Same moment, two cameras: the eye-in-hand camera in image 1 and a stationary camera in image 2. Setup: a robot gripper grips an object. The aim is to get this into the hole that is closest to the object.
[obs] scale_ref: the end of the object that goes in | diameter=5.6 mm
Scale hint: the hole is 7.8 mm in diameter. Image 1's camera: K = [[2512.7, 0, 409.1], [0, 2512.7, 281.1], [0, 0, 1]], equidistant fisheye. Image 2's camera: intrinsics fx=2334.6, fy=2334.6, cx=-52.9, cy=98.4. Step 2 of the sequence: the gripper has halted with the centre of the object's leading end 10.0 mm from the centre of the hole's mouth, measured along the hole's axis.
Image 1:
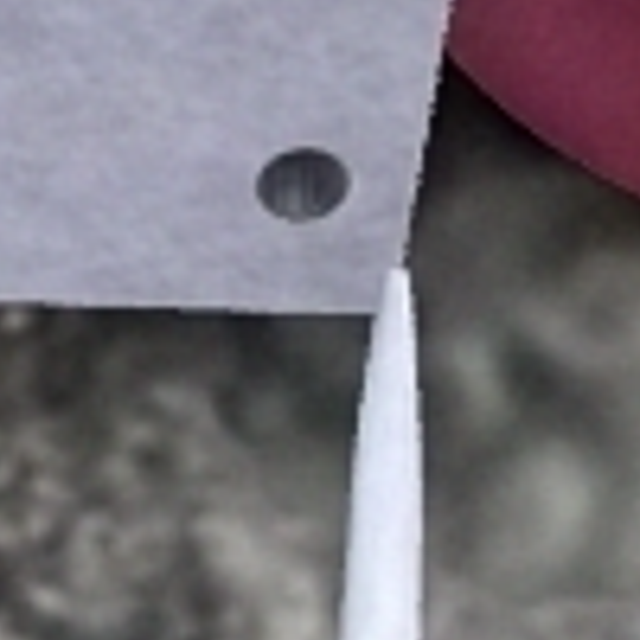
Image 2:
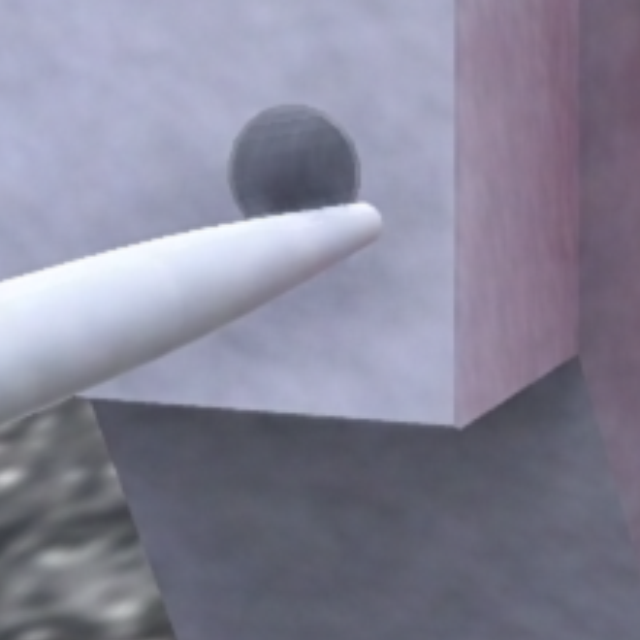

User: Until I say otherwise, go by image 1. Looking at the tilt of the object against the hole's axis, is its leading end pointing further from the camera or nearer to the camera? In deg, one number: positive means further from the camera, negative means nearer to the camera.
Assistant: -2
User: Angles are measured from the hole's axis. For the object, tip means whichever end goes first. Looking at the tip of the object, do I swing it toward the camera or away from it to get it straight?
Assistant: Away
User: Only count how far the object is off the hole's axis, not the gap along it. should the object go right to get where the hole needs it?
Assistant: no
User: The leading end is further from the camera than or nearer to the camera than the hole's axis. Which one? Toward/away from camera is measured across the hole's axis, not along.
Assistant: further
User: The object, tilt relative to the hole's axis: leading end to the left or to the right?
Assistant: right
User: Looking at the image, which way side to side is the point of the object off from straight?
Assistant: Right
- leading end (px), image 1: (395,278)
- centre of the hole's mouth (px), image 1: (303,184)
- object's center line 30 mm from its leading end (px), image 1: (383,544)
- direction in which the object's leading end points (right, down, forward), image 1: [0.03, -0.69, 0.72]
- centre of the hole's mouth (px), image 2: (293,172)
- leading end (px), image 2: (362,223)
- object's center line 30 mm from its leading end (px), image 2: (88,321)
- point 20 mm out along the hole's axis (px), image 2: (174,198)
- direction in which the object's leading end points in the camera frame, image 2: [0.57, -0.11, 0.82]
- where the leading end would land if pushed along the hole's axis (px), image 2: (411,209)
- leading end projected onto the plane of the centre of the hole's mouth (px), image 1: (383,205)
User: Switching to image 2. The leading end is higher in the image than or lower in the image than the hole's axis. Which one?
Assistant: lower
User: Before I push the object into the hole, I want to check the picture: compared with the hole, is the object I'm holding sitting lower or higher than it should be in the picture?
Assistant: lower
